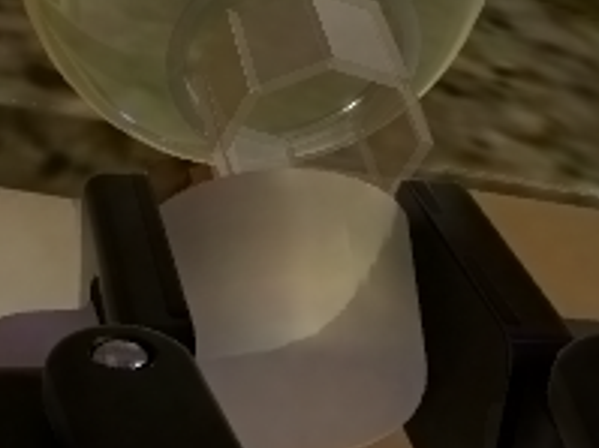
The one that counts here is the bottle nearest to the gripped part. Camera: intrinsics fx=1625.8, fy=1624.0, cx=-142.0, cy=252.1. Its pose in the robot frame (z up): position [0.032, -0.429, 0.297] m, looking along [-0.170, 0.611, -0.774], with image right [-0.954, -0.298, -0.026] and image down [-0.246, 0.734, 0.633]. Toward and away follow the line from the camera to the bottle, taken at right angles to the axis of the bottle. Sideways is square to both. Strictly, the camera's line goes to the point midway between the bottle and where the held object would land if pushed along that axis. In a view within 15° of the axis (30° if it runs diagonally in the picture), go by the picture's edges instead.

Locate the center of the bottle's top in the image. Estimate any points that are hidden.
(322, 149)

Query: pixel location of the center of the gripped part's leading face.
(268, 243)

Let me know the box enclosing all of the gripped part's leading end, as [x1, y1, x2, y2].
[131, 166, 409, 310]

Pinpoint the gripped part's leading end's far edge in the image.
(296, 306)

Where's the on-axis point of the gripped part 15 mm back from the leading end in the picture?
(280, 372)

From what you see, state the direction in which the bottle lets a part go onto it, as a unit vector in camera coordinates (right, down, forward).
[0.03, -0.63, 0.77]

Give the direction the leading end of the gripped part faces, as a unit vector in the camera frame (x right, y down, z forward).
[0.05, -0.85, 0.52]

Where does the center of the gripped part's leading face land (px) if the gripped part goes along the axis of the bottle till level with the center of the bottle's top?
(256, 198)

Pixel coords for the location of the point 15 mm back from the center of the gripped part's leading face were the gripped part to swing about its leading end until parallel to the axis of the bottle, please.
(294, 341)

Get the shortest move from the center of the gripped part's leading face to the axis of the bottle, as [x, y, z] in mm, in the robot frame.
[-3.6, -8.0, 0.0]

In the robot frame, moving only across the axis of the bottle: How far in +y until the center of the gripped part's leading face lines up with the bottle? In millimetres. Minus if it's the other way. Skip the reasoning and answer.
-8

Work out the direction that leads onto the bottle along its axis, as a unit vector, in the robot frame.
[0.00, 0.00, -1.00]

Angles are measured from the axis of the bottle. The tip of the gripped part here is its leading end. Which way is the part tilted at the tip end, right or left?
Right

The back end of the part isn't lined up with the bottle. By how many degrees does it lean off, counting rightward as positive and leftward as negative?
-9°

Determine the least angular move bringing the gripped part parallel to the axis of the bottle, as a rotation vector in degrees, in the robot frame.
[19, 4, 0]

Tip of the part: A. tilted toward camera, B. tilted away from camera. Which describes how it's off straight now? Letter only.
A

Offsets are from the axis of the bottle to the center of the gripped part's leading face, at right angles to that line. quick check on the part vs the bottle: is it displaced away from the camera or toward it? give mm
away from the camera, 4 mm

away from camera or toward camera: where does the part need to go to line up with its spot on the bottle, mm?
toward camera, 4 mm
